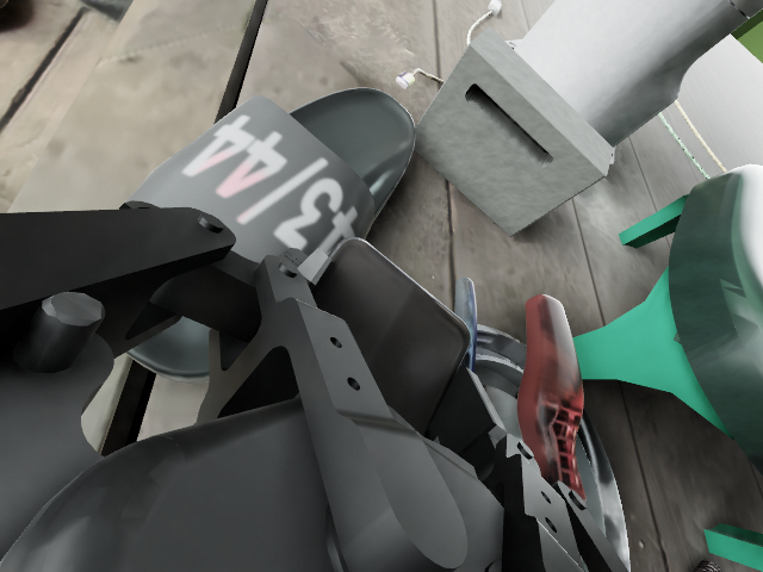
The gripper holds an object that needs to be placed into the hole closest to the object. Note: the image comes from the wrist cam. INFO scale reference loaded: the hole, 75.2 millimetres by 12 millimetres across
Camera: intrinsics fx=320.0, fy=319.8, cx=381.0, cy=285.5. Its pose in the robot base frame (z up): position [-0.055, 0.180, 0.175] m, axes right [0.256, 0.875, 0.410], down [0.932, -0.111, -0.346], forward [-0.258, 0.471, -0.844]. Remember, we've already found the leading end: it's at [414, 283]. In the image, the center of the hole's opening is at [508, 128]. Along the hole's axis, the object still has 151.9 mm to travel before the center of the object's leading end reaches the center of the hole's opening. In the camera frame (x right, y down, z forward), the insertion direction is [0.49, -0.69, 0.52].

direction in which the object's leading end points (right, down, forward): [0.52, -0.77, 0.37]
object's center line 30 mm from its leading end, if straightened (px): [379, 337]
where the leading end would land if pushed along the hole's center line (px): [512, 129]
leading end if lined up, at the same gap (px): [408, 280]
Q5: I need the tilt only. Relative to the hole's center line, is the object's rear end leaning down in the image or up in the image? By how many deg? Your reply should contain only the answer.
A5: down, 10°
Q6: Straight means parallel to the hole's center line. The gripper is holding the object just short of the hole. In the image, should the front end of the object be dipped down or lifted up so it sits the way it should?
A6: down
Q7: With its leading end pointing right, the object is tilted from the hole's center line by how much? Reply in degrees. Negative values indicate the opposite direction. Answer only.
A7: 2
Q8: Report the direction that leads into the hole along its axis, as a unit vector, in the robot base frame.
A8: [-0.65, 0.76, 0.00]
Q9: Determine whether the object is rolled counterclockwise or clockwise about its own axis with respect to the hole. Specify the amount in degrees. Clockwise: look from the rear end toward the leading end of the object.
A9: clockwise, 4°
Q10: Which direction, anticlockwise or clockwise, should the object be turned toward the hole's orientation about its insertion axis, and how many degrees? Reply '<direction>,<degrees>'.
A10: anticlockwise,4
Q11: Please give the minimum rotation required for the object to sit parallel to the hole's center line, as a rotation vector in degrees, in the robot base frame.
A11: [-7, -6, -3]
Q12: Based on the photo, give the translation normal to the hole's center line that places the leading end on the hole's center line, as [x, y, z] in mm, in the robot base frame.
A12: [-2.0, -1.7, -1.4]
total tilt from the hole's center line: 10°
